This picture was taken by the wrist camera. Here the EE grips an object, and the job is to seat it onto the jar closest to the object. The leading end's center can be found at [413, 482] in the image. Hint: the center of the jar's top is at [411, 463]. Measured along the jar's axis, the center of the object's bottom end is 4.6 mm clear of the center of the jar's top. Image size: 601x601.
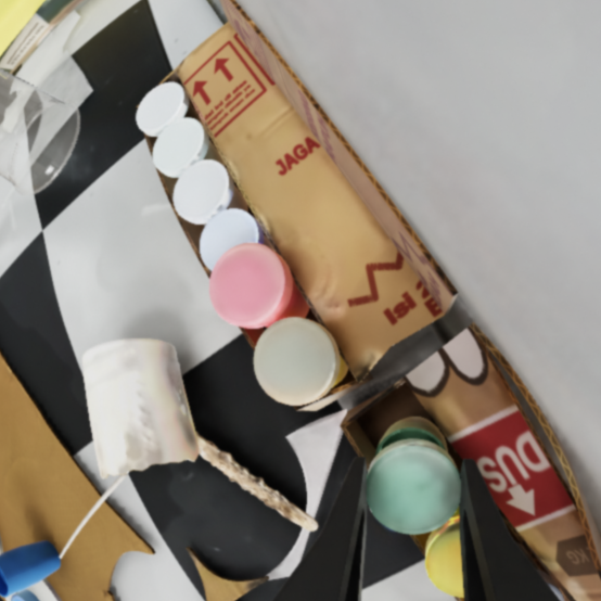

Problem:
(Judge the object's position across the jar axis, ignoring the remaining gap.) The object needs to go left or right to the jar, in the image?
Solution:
Left
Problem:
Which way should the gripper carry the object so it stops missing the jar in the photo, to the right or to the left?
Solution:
It should carry it to the left.
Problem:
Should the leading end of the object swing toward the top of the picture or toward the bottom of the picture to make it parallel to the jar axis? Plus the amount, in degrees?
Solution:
Down, 4.0°
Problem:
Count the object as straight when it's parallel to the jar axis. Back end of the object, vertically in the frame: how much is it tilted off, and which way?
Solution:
4.0°, down
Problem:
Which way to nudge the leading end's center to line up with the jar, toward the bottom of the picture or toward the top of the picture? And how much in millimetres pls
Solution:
Up, 5.5 mm
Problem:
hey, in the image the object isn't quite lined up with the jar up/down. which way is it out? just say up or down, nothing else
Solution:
down
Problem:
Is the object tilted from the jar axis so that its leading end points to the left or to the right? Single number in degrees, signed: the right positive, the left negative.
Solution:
-3.3
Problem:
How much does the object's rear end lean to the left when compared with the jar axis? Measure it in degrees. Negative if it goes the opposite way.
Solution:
-3.3
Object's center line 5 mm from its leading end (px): [413, 487]
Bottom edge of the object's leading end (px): [413, 524]
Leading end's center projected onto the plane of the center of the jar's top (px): [413, 479]
